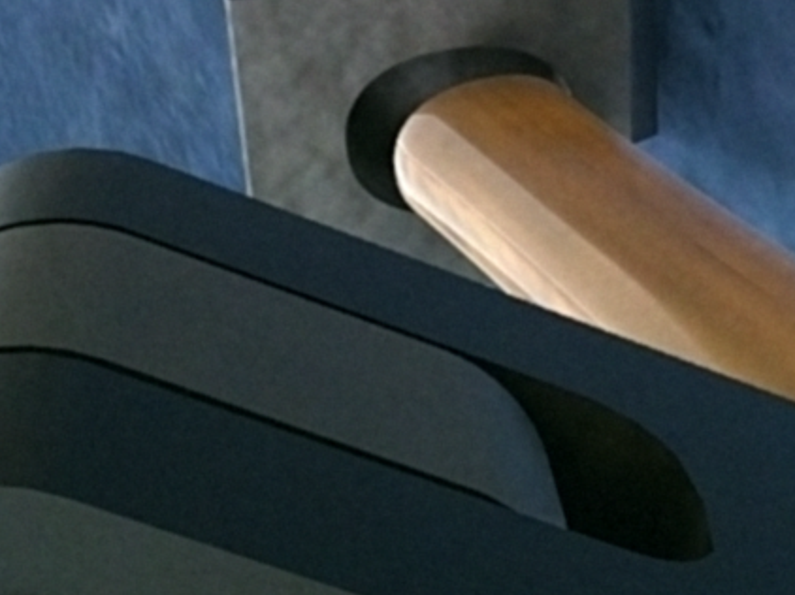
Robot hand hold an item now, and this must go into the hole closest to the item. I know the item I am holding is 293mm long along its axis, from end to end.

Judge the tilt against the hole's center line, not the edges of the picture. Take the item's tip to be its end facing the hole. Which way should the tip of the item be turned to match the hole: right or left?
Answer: Right
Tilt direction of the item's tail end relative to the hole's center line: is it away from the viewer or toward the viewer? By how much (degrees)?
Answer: 7 degrees toward
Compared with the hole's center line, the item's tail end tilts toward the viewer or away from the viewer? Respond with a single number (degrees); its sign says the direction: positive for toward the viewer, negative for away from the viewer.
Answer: 7
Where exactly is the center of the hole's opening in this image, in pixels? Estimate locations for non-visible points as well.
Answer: [460, 131]
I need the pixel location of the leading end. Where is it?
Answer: [485, 146]
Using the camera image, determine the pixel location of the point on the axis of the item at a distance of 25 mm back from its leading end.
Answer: [550, 200]
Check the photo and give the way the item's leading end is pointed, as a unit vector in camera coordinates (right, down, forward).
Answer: [-0.34, -0.22, 0.91]
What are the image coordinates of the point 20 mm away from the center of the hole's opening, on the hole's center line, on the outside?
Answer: [482, 200]
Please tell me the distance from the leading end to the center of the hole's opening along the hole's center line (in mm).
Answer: 5.3
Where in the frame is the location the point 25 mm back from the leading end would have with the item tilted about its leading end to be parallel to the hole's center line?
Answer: [515, 237]
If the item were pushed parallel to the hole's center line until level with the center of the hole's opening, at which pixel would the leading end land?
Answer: [479, 128]
